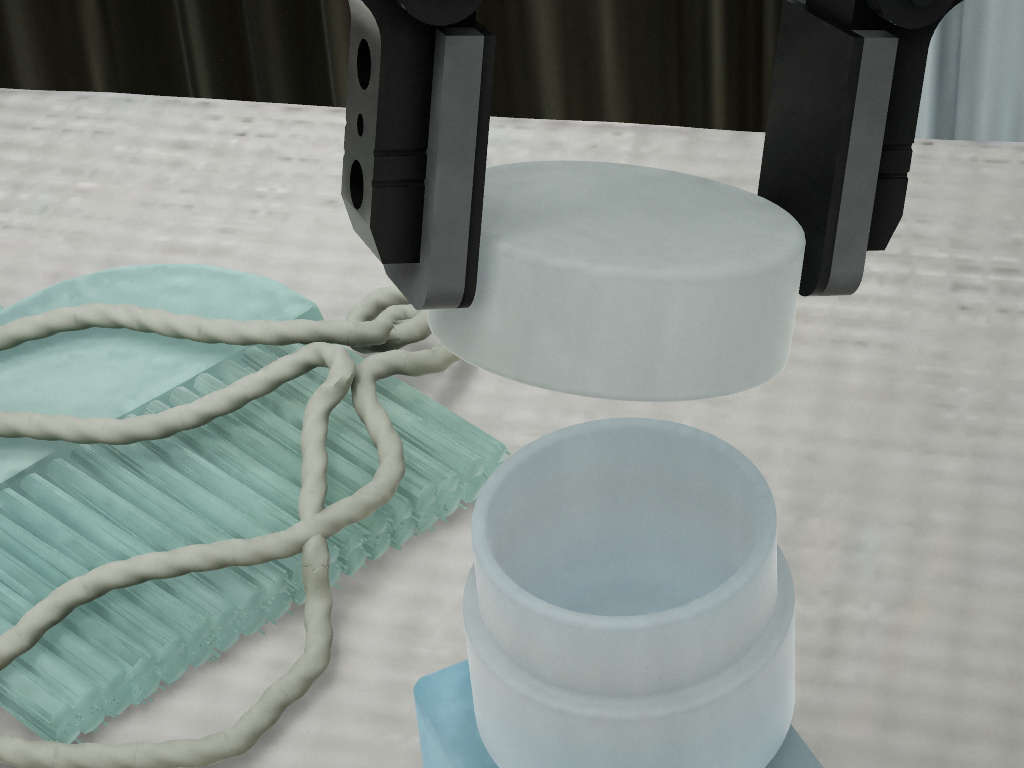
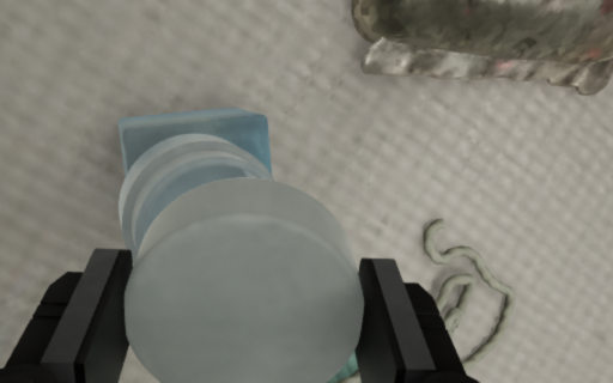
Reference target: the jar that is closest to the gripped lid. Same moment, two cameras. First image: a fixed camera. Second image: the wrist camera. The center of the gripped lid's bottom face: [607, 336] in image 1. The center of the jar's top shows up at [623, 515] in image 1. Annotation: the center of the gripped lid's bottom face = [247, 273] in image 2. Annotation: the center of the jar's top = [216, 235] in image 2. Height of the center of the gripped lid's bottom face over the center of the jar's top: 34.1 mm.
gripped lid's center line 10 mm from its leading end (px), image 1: [615, 268]
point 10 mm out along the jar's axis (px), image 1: [620, 465]
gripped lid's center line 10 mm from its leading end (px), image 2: [246, 298]
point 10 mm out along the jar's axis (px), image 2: [224, 244]
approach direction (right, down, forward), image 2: [-0.33, -0.19, 0.92]
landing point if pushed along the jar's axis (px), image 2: [219, 235]
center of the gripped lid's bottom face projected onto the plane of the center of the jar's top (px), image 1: [618, 515]

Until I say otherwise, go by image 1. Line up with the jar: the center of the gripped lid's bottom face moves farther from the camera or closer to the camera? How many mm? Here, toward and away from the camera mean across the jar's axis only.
0 mm

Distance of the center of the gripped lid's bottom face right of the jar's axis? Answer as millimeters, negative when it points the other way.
-1

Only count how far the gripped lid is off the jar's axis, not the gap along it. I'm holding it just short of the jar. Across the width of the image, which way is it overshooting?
To the left.

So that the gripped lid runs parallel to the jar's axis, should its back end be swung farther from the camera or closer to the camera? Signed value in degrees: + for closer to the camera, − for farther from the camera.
19

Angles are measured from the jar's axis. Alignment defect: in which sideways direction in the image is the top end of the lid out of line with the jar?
Right

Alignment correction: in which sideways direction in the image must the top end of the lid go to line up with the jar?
Left
